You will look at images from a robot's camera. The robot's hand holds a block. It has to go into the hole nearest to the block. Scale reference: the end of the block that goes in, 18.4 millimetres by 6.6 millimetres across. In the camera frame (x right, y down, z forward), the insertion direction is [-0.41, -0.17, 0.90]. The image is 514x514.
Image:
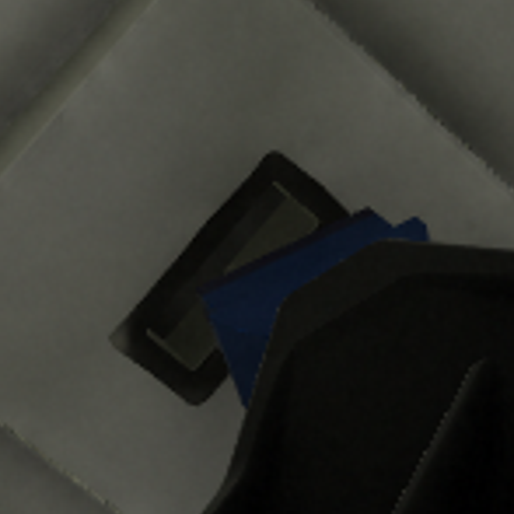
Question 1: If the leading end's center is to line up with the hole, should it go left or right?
Left

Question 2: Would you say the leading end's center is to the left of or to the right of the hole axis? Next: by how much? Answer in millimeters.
Right, 3 mm

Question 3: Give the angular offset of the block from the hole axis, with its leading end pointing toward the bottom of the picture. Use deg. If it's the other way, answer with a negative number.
-1

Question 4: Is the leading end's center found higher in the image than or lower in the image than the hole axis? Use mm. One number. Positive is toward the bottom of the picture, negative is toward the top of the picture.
-3

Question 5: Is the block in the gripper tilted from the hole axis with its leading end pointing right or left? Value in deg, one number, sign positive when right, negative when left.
0

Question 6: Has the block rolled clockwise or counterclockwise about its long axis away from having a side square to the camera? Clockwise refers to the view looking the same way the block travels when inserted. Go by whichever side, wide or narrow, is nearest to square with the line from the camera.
Clockwise

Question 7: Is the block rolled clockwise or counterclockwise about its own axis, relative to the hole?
Clockwise

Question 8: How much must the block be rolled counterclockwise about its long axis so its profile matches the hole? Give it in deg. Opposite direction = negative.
27
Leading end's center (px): (293, 276)
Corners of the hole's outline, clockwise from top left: (274, 179), (325, 224), (197, 376), (142, 333)
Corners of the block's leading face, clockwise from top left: (194, 288), (368, 205), (388, 264), (216, 348)
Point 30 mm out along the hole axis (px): (348, 379)
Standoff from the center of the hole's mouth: 9 mm
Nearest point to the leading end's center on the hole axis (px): (267, 307)
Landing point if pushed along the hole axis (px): (260, 248)
